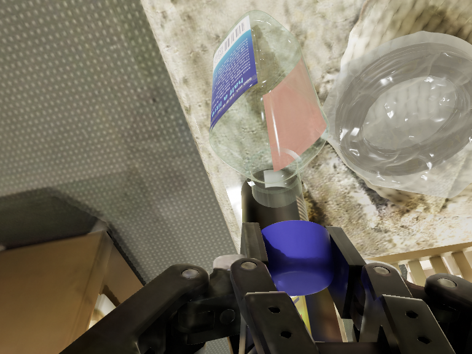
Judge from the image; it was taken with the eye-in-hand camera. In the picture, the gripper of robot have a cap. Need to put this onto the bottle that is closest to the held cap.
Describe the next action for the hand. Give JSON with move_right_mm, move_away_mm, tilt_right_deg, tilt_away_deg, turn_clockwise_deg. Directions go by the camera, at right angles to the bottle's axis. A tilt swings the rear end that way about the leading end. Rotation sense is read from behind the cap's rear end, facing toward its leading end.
{"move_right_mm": -3.4, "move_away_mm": 5.9, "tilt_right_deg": 4, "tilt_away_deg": -10, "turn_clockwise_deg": 0}
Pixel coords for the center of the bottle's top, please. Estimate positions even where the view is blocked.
(277, 190)
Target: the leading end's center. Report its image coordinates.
(292, 239)
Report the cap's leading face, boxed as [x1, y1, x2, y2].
[255, 219, 329, 256]
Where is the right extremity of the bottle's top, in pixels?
(302, 186)
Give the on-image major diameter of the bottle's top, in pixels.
51
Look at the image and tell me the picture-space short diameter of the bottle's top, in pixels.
37
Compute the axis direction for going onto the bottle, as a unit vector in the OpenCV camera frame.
[-0.02, -0.66, 0.75]
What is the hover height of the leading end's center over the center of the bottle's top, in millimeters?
37
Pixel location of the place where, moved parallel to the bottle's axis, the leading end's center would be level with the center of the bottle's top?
(282, 180)
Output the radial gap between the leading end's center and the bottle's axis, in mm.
7
